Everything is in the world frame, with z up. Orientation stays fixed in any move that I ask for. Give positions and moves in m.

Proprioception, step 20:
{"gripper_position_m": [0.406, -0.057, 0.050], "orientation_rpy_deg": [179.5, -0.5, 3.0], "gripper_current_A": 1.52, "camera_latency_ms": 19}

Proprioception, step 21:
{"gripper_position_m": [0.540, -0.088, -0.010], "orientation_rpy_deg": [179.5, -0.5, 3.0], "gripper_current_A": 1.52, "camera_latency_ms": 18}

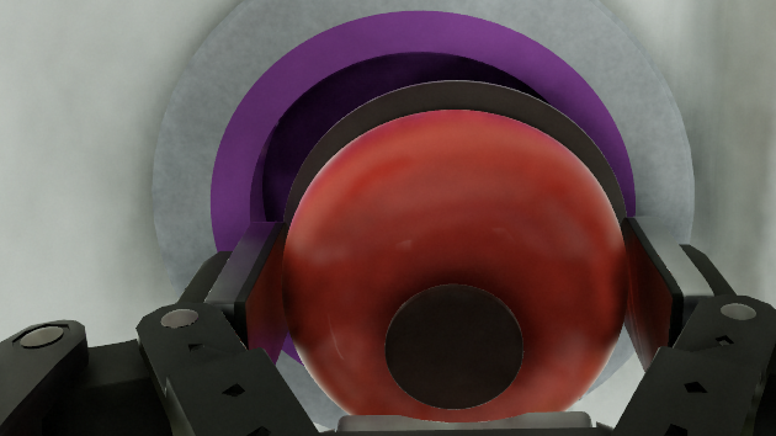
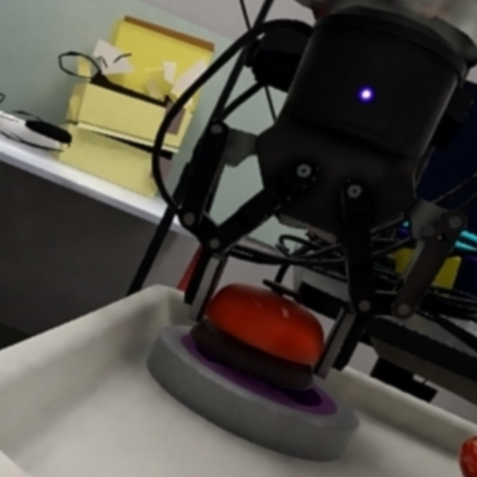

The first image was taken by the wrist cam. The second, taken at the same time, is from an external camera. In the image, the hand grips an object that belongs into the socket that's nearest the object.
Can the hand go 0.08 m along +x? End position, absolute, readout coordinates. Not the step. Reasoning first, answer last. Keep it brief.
Now at [0.540, -0.088, -0.010]
Move by [0.080, 0.000, 0.000]
x: 0.540 + 0.080 = 0.620
y: -0.088 + 0.000 = -0.088
z: -0.010 + 0.000 = -0.010
=> [0.620, -0.088, -0.010]
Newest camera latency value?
18 ms
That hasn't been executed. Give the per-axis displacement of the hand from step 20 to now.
[0.134, -0.031, -0.060]
